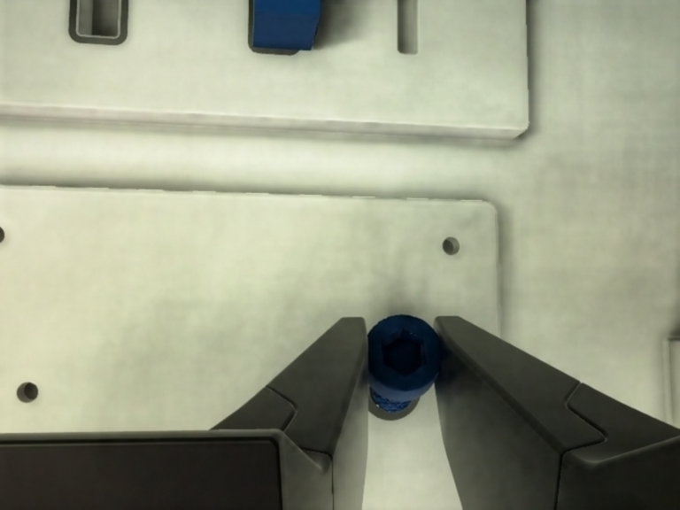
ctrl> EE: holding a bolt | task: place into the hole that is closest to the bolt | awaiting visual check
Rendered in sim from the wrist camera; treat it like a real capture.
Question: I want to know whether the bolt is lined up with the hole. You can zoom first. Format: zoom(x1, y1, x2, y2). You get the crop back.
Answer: zoom(300, 310, 460, 470)
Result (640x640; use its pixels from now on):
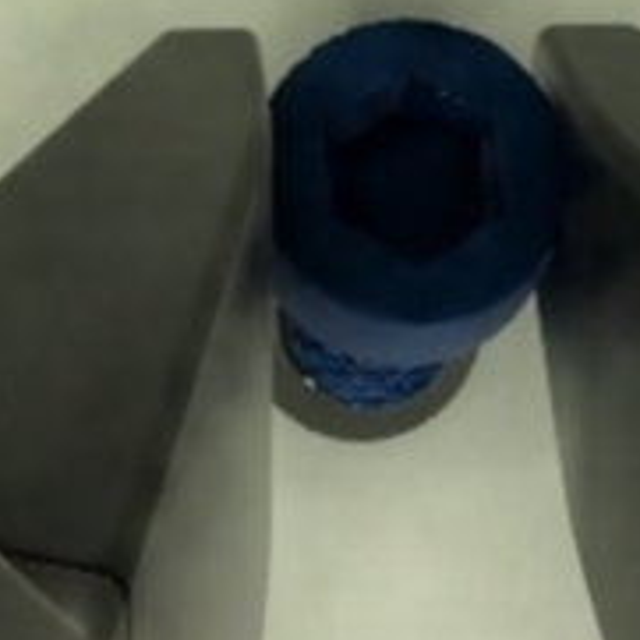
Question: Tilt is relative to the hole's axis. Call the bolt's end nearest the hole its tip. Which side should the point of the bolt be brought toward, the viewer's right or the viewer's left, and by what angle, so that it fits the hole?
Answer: The viewer's left, 8.7°
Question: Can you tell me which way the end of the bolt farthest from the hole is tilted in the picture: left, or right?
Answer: Left
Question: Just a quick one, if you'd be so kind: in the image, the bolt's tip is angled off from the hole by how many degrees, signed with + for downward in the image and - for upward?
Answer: +18.3°
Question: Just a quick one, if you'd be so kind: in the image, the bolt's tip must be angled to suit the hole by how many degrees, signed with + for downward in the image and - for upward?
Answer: -18.3°
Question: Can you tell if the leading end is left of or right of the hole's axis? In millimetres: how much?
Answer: 1 mm left
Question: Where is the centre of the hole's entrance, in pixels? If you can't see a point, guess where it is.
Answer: [362, 314]
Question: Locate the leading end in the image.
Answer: [368, 326]
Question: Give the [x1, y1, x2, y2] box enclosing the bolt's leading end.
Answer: [285, 244, 450, 409]
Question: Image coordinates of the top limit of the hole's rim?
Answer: [361, 225]
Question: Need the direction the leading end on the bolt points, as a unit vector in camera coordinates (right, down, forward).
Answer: [0.01, 0.41, 0.91]
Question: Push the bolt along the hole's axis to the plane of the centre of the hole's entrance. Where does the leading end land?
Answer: [352, 319]
